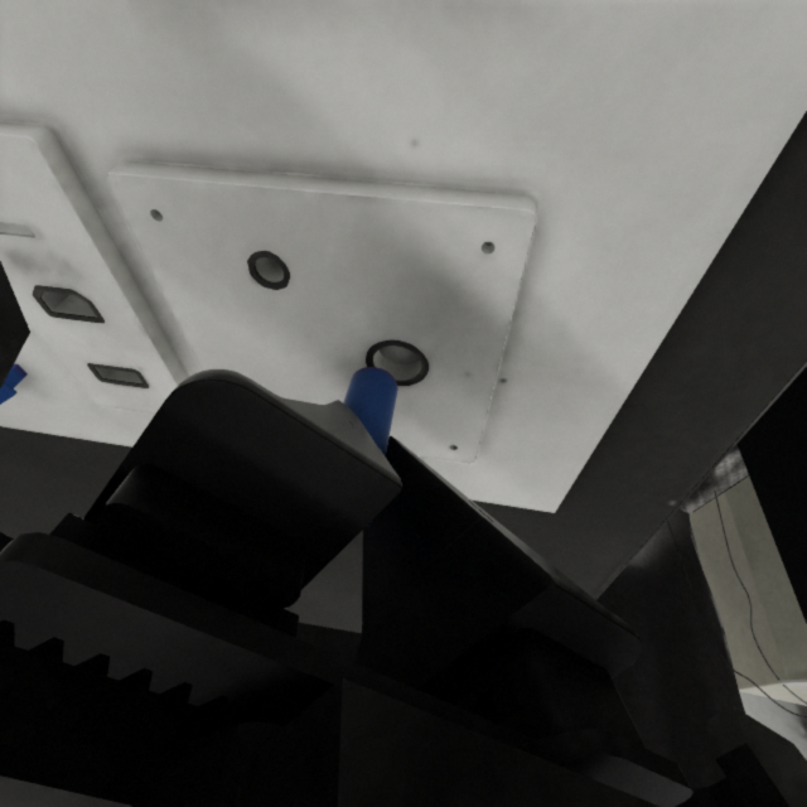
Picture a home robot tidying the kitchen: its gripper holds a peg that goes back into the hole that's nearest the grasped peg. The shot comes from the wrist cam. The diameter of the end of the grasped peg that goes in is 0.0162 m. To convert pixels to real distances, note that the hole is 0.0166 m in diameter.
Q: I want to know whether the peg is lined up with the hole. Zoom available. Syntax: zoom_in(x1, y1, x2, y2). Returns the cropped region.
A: zoom_in(310, 310, 470, 470)
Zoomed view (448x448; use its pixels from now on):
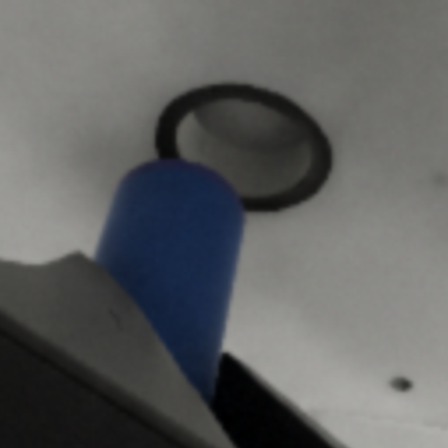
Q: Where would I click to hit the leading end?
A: (179,211)
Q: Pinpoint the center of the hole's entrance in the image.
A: (243,151)
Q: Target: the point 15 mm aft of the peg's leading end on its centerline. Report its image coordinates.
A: (156,294)
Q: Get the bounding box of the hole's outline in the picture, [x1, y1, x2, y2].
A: [174, 99, 311, 199]
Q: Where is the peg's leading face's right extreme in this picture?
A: (244,228)
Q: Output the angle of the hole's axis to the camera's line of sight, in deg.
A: 46°
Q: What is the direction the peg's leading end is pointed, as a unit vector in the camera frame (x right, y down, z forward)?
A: [0.11, -0.64, 0.76]
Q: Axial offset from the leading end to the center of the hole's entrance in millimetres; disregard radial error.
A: 8 mm
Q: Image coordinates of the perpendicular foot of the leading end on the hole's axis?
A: (230,201)
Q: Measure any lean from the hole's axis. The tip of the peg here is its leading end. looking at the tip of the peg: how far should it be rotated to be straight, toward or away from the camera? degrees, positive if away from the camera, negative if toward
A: -10°
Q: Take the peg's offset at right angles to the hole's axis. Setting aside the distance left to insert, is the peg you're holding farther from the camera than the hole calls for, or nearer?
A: Farther
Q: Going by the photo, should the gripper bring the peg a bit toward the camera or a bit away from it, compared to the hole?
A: A bit toward the camera, 4 mm.
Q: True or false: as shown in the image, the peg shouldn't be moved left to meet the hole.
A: True
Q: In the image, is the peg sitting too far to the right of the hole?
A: No
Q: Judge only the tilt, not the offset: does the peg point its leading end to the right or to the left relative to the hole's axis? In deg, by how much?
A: Left, 1°
